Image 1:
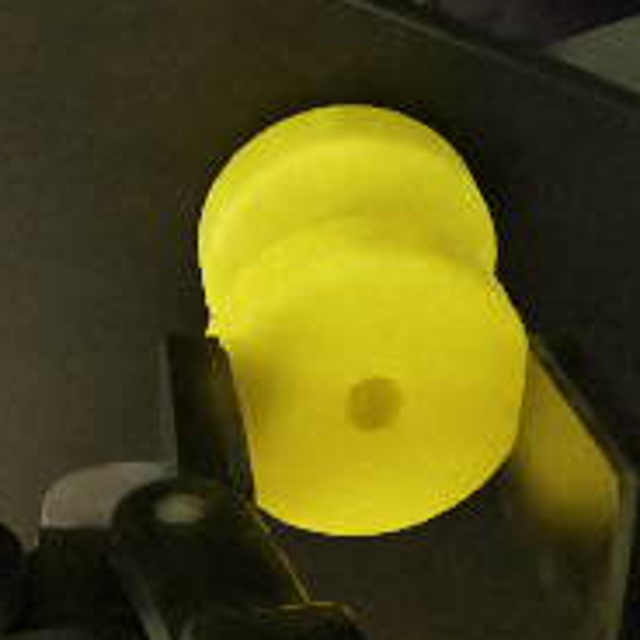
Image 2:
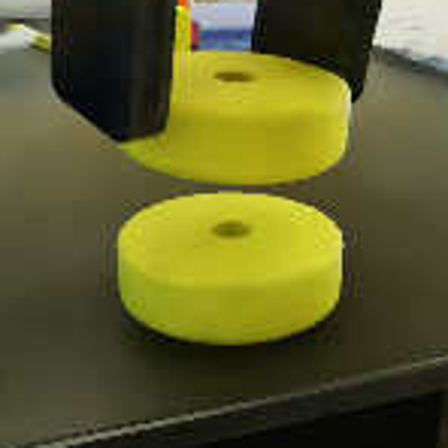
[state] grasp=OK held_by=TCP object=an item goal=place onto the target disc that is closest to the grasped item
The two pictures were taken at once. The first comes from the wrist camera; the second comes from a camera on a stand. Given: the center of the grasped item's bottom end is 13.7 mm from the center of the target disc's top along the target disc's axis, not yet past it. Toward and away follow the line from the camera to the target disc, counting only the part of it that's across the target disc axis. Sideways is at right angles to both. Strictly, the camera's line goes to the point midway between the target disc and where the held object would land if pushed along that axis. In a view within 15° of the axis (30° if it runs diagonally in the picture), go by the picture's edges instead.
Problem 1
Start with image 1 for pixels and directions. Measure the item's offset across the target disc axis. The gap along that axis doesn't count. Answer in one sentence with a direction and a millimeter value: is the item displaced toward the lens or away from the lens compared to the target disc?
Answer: It is displaced 1.5 mm away from the lens.
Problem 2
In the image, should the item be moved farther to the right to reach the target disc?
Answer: Yes
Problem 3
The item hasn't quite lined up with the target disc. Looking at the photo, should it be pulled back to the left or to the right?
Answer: It should be pulled back to the right.
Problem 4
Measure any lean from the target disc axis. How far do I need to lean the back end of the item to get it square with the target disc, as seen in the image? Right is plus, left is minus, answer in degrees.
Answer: -1.5°
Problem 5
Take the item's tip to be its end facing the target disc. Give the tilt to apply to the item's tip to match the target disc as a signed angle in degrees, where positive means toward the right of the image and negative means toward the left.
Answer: +1.5°
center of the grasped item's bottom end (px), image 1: [357, 355]
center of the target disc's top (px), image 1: [354, 275]
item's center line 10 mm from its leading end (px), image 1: [373, 400]
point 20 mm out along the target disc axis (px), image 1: [385, 369]
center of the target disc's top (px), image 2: [230, 229]
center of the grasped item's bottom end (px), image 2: [231, 142]
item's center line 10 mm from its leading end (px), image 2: [234, 81]
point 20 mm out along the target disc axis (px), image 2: [231, 108]
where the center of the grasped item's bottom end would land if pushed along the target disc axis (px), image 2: [230, 222]
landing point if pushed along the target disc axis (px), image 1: [337, 291]
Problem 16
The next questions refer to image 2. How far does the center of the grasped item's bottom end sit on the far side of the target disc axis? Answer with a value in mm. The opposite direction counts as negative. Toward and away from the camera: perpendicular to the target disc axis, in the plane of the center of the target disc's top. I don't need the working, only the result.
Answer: 2.9
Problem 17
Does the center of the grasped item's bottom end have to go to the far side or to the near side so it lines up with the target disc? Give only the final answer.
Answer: near side
